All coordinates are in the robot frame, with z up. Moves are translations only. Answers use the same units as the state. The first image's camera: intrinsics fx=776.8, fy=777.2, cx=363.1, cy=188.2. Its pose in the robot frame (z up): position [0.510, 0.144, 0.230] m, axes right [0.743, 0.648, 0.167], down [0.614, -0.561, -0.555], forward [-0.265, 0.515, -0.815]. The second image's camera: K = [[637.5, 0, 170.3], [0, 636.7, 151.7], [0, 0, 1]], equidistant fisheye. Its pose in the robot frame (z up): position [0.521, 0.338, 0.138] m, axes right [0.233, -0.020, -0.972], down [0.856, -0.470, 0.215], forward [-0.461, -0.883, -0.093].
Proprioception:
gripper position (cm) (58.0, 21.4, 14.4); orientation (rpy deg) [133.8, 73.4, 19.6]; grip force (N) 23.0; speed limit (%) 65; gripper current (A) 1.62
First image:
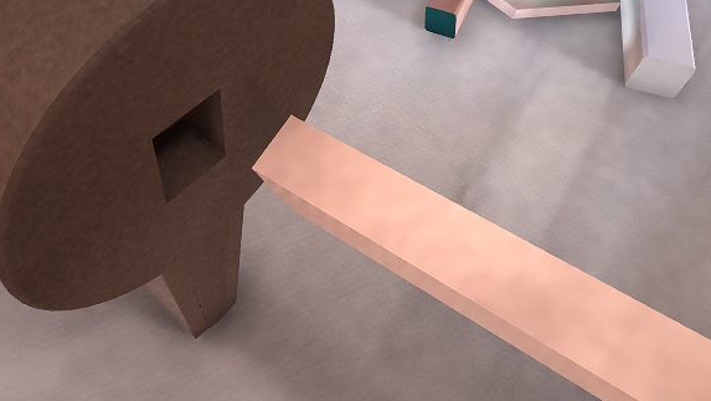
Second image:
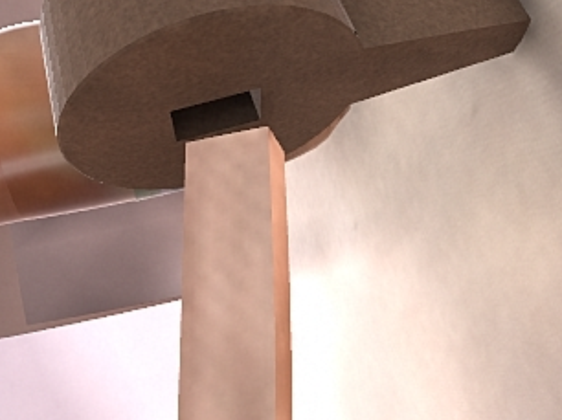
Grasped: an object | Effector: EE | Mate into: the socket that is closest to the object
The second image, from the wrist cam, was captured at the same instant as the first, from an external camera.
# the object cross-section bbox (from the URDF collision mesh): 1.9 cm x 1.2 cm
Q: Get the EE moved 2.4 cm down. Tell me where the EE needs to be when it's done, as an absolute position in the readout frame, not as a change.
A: (58.0, 21.4, 12.0)
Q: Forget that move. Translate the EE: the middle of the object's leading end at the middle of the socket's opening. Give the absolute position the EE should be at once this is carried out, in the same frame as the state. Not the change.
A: (56.5, 20.3, 14.4)
